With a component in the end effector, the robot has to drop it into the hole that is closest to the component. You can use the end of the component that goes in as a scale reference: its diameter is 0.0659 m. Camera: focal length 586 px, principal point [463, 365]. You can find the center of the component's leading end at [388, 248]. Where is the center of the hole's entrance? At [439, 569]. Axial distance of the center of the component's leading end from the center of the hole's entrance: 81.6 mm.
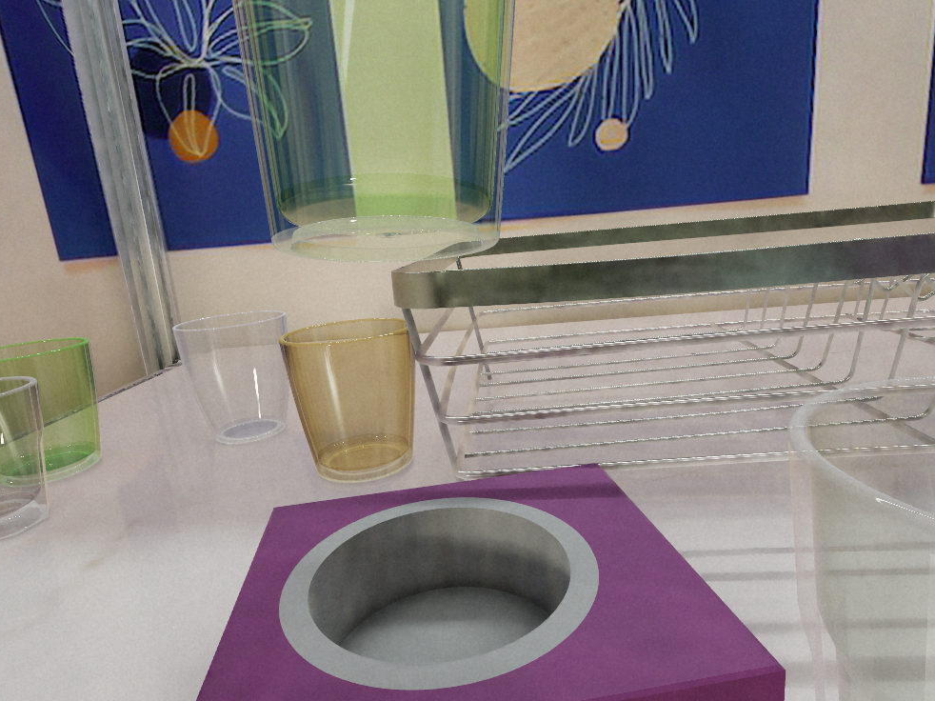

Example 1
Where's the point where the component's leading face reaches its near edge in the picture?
[386, 226]
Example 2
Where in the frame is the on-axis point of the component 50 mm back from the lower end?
[379, 59]
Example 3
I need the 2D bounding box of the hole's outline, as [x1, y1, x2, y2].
[308, 507, 570, 664]
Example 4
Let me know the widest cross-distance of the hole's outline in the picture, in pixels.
265 px
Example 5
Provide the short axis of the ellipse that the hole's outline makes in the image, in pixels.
152 px
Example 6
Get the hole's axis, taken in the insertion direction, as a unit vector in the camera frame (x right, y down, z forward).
[0.09, 0.97, 0.24]
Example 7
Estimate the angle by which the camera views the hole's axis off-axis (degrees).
58°
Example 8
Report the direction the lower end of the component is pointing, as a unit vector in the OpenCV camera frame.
[0.04, 1.00, 0.05]
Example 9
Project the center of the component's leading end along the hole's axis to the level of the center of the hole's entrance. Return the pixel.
[420, 520]
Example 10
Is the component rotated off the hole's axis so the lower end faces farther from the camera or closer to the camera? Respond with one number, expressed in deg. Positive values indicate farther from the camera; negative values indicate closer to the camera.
-11
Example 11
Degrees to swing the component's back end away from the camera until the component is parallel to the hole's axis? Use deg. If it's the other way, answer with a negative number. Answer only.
-11
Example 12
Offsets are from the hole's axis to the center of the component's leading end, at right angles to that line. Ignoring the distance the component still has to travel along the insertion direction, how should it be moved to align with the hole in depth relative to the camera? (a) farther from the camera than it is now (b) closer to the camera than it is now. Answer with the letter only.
b
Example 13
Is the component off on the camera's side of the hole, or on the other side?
the other side
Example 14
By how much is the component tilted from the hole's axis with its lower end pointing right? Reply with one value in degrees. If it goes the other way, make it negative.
-4
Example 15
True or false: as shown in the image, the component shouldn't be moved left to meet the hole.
True
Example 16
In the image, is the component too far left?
Yes
